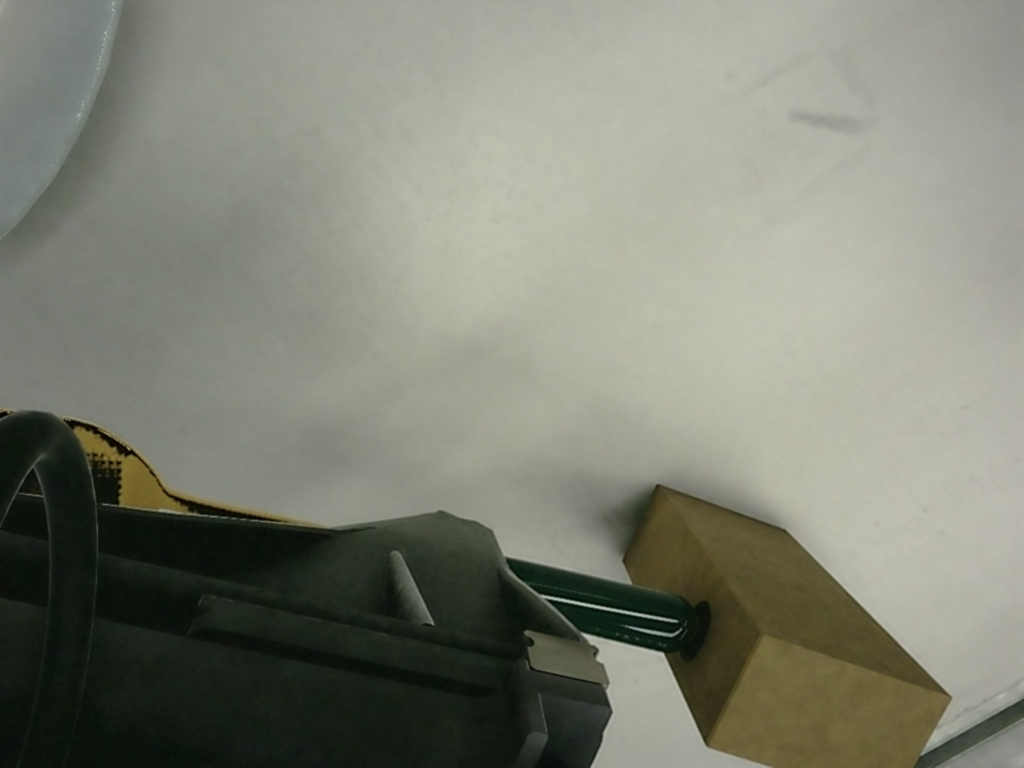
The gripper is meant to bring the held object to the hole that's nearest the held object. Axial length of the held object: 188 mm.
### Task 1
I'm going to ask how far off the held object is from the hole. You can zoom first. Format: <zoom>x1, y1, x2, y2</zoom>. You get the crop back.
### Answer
<zoom>500, 458, 810, 768</zoom>
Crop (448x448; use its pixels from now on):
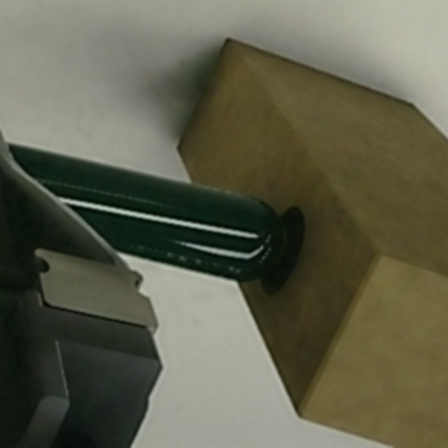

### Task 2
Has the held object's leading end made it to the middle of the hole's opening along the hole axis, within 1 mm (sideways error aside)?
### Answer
yes

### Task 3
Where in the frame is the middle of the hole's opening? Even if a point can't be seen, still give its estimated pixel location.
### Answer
(281, 250)

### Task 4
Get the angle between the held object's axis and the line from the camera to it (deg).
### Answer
62.0 deg

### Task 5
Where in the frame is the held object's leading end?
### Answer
(279, 248)

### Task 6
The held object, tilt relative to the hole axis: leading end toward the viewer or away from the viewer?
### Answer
away

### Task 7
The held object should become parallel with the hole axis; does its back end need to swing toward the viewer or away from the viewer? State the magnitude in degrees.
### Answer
away, 2.2 deg

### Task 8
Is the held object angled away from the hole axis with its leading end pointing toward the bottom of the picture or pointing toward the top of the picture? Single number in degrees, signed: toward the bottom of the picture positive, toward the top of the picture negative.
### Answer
-4.2

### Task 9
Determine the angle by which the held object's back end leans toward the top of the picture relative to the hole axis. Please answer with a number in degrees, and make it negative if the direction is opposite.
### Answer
-4.2

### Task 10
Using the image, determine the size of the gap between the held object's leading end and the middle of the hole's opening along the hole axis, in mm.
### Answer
0.6 mm

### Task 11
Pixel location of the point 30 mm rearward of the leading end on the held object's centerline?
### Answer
(113, 207)

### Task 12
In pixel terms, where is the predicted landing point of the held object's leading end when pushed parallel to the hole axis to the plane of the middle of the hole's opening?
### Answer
(282, 249)

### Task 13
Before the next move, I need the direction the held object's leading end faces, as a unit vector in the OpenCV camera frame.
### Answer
[0.94, 0.28, 0.20]
